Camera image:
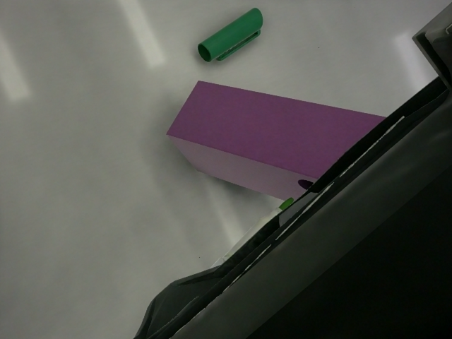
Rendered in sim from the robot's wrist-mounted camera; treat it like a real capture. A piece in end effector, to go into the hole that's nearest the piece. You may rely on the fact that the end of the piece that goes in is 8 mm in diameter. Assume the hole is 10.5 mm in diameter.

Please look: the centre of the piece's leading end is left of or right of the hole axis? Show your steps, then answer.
Leading end at (292, 198), hole at (310, 186)
Gap along the axis ≈ 5.8 mm
Pushed straight in, it lands at (298, 185)
Its miss has a component of 11.3 px left
Scale that way ≈ 2.61 px/mm
Offset = 11.3 / 2.61 = 4.3 mm
So: left
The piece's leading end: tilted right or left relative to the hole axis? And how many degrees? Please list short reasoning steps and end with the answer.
Leading end at (292, 198)
10 mm back along its center line: (276, 216)
If it were straight, that would be at (282, 220)
The difference has a component of 7.5 px left
At about 2.63 px/mm, that's 7.5 / 2.63 = 2.9 mm
Its rear end leans asin(2.9 / 10) = 17° that way, so its leading end points right
So: right, 17°
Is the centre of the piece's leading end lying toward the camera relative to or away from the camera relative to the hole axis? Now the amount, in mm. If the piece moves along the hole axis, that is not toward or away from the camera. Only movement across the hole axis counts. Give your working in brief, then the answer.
Leading end at (292, 198), hole at (310, 186)
Gap along the axis ≈ 5.8 mm
Pushed straight in, it lands at (298, 185)
Its miss has a component of 3.7 px away from the camera
Scale that way ≈ 0.89 px/mm
Offset = 3.7 / 0.89 = 4.2 mm
So: away, 4.2 mm
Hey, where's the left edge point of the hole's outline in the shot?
(297, 181)
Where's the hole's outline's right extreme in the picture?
(323, 192)
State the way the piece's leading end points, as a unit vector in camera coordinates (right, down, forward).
[0.69, -0.69, 0.24]
